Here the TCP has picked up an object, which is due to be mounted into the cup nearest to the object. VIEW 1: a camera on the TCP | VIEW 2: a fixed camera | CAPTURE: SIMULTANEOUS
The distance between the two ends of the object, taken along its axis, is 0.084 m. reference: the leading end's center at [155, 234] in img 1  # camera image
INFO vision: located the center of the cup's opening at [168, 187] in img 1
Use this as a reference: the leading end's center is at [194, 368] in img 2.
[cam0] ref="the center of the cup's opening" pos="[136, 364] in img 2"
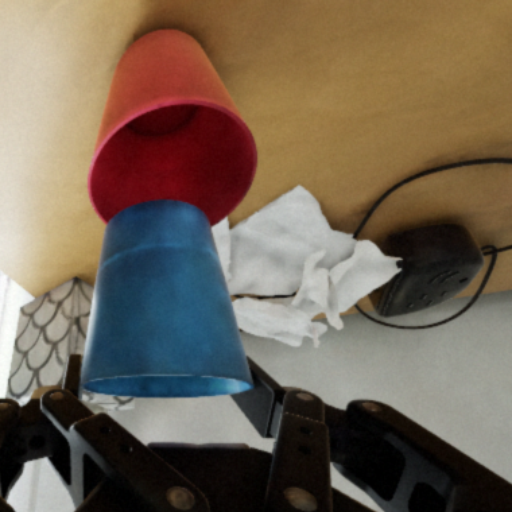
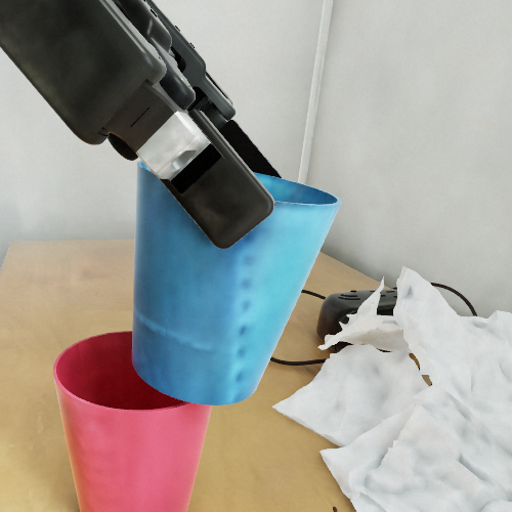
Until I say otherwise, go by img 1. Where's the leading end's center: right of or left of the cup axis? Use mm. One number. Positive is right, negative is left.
-8.2
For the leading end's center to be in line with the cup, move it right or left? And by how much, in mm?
right, 8.2 mm
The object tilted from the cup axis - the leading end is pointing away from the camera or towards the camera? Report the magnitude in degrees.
towards, 8 degrees
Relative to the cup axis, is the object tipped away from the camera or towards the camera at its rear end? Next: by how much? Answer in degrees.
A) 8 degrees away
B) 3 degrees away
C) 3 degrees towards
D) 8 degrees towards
A
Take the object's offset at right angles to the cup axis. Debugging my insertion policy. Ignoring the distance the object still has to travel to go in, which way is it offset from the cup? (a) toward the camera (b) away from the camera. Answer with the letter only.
b
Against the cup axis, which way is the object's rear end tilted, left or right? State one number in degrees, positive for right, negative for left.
-1
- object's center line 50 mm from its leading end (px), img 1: [158, 320]
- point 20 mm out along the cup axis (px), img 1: [171, 218]
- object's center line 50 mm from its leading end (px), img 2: [218, 262]
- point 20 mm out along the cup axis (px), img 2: [137, 325]
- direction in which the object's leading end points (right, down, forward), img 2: [-0.16, 0.91, 0.38]
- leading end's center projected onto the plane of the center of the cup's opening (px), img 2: [193, 376]
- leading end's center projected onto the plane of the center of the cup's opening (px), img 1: [154, 228]
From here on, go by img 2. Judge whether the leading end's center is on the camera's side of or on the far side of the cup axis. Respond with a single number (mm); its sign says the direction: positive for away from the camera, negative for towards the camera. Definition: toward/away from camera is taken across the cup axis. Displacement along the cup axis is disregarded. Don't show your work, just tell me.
-8.3
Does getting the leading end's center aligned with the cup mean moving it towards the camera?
no
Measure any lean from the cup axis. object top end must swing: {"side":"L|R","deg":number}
{"side":"L","deg":8}
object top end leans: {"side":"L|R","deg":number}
{"side":"R","deg":8}
